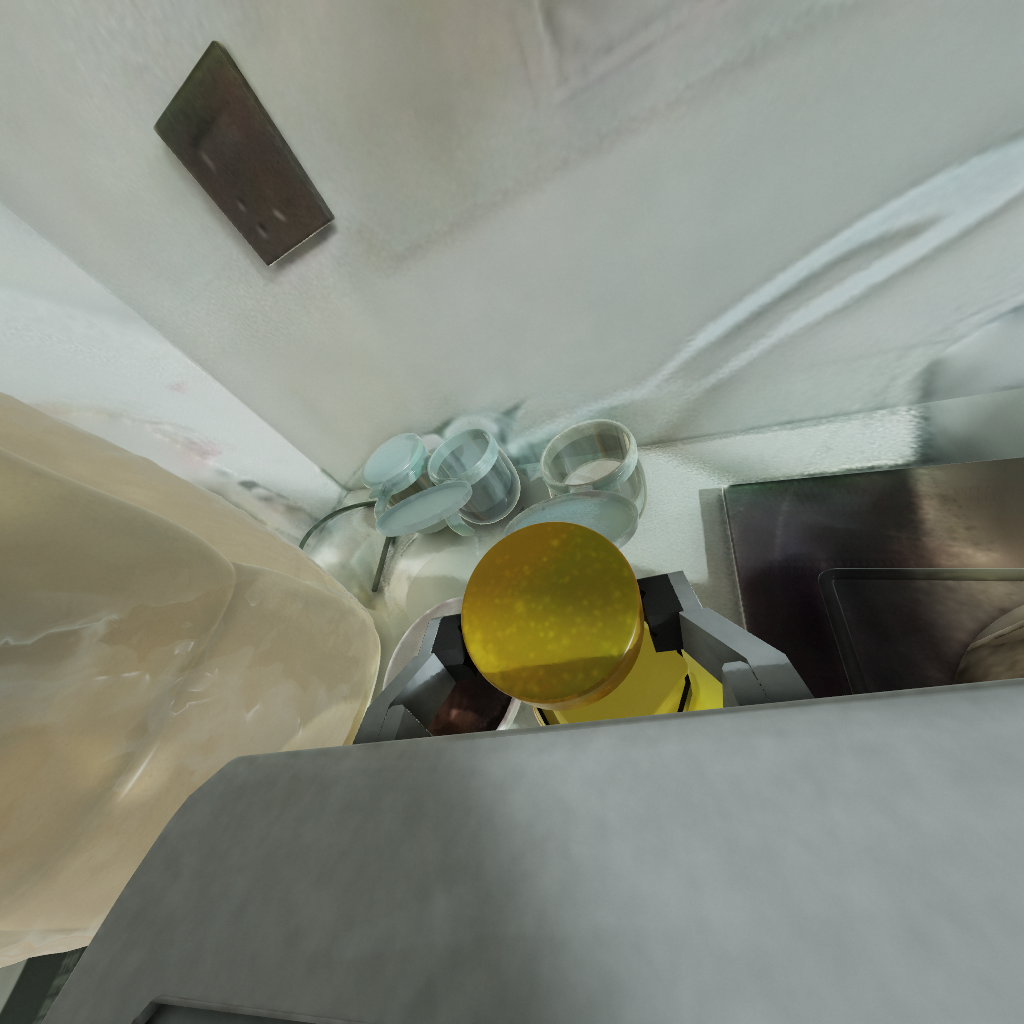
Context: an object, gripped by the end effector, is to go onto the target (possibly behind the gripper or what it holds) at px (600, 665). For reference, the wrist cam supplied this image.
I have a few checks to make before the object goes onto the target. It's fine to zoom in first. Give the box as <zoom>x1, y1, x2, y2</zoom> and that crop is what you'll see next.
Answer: <zoom>480, 490, 860, 870</zoom>
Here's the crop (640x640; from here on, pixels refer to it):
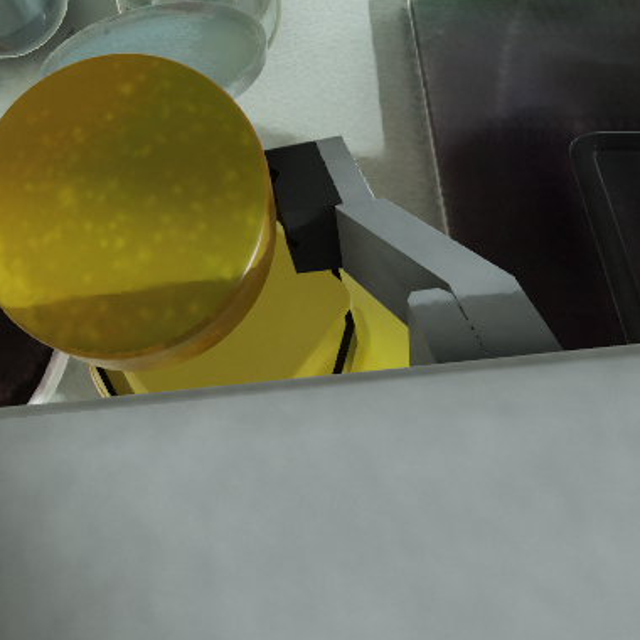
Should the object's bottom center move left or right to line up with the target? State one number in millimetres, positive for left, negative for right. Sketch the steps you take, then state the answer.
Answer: Bottom at [128, 212], target at [202, 296]
Gap along the axis ≈ 7.5 mm
Pushed straight on, it lands at [138, 224]
Its miss has a component of 53.5 px left
Scale that way ≈ 4.45 px/mm
Offset = 53.5 / 4.45 = 12.0 mm
Answer: -12.0
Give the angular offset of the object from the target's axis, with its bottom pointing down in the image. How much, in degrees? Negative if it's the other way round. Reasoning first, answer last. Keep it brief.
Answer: Bottom at [128, 212]
20 mm back along its center line: [105, 181]
If it were straight, that would be at [97, 175]
The difference has a component of 7.2 px down in the image
At about 4.66 px/mm, that's 7.2 / 4.66 = 1.5 mm
Its rear end leans asin(1.5 / 20) = 4° that way, so its bottom points up in the image
Answer: -4
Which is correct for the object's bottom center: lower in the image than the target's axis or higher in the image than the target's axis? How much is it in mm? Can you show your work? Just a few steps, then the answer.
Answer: Bottom at [128, 212], target at [202, 296]
Gap along the axis ≈ 7.5 mm
Pushed straight on, it lands at [138, 224]
Its miss has a component of 79.7 px up in the image
Scale that way ≈ 4.63 px/mm
Offset = 79.7 / 4.63 = 17.2 mm
Answer: 17.2 mm higher
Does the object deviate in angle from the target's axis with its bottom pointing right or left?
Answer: left
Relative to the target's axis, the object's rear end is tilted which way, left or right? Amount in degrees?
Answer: 4° right
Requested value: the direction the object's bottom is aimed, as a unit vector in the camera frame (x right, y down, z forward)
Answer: [0.34, 0.54, 0.77]
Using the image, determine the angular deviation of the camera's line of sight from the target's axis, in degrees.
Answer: 18
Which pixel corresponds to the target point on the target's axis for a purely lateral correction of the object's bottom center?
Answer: [193, 286]
